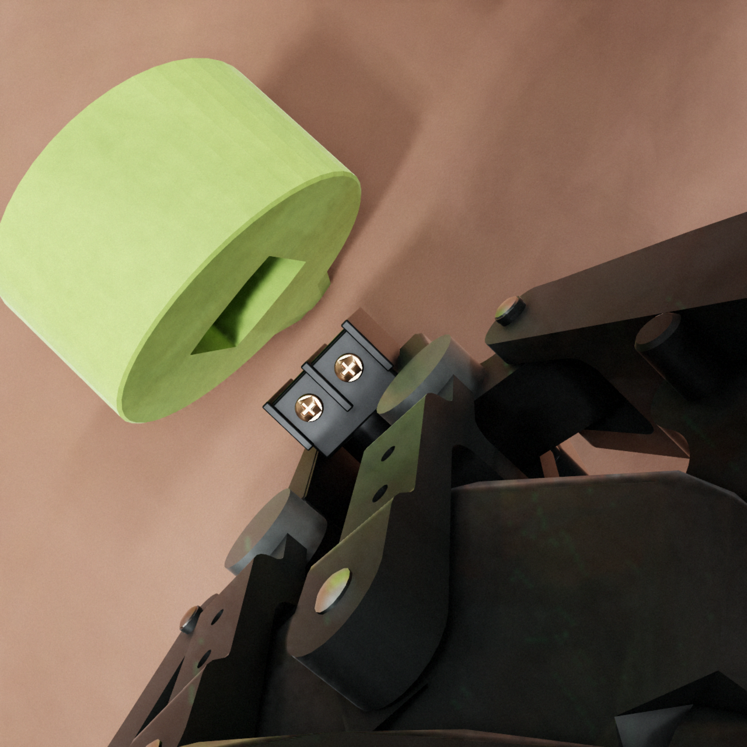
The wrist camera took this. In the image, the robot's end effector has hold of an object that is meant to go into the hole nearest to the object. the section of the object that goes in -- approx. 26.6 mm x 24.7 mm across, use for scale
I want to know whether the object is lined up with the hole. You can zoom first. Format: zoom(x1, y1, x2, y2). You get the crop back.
zoom(110, 140, 440, 470)
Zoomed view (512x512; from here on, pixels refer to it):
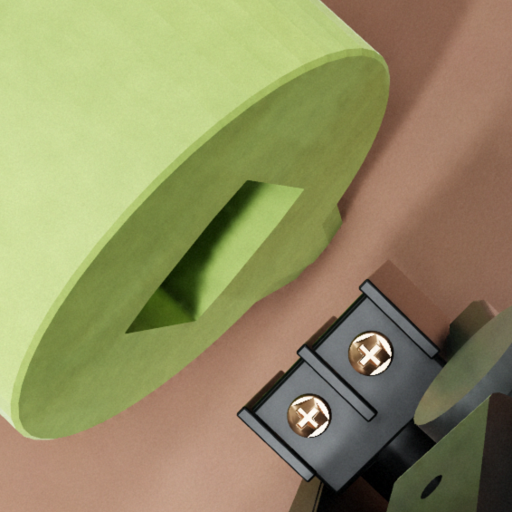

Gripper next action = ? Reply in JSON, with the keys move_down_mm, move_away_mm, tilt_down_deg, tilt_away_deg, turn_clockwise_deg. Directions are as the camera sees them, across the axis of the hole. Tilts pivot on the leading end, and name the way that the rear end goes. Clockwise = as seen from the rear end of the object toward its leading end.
{"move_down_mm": 1.7, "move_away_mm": 5.2, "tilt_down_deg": -1, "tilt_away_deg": -9, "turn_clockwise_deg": 0}

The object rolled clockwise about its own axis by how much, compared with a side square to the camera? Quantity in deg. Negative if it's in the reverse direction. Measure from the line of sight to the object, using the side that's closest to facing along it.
-15
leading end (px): (315, 332)
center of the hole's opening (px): (219, 257)
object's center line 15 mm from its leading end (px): (389, 403)
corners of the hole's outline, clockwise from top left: (244, 179), (306, 189), (198, 320), (120, 334)
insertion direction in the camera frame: [-0.73, -0.68, 0.08]
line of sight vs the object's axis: 90 degrees
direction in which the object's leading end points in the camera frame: [-0.72, -0.69, -0.08]
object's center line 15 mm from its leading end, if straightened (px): (390, 402)
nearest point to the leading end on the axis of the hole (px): (312, 344)
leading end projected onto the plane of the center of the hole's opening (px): (219, 242)
